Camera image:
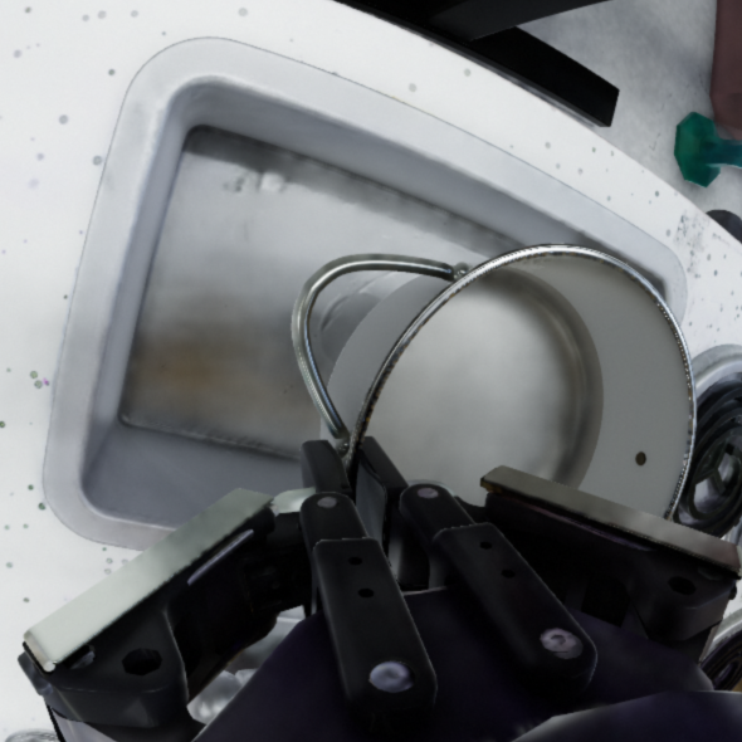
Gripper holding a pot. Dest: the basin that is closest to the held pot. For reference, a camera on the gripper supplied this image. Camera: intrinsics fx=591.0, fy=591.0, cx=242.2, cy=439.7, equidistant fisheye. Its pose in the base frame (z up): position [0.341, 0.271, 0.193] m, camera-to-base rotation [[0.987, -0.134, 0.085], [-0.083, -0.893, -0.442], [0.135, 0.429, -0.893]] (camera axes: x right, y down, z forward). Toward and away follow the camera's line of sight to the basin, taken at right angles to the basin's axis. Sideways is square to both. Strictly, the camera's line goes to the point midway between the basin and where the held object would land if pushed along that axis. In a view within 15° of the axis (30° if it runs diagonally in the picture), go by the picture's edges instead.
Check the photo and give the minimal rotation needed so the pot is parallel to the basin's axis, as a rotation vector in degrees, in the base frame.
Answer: [9, 0, 0]
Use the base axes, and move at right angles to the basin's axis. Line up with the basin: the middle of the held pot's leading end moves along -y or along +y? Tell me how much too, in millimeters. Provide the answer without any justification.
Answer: +y, 13 mm
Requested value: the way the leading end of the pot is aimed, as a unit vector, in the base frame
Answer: [0.00, -0.15, -0.99]
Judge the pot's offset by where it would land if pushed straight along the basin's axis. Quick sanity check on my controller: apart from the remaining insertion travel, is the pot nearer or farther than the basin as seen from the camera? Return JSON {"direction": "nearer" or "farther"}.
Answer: {"direction": "farther"}
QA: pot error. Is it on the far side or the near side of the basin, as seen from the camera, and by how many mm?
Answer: Far side, 20 mm
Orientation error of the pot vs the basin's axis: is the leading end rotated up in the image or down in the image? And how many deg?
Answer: down, 6°
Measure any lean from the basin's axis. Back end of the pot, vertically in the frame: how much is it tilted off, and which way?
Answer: 6°, up
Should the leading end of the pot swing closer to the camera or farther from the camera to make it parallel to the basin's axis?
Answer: closer
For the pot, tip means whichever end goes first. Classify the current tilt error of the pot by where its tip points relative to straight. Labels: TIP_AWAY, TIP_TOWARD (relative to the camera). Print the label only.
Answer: TIP_AWAY
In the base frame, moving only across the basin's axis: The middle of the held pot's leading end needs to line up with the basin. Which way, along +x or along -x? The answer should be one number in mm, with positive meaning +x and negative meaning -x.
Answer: -16
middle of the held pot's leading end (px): (461, 417)
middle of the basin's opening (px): (417, 383)
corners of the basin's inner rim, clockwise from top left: (178, 67), (676, 287), (536, 581), (71, 510)
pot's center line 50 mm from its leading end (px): (533, 459)
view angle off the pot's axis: 32°
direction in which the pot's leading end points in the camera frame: [-0.12, -0.29, 0.95]
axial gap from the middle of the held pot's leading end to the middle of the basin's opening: 8 mm
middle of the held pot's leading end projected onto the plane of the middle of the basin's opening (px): (452, 409)
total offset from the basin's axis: 20 mm
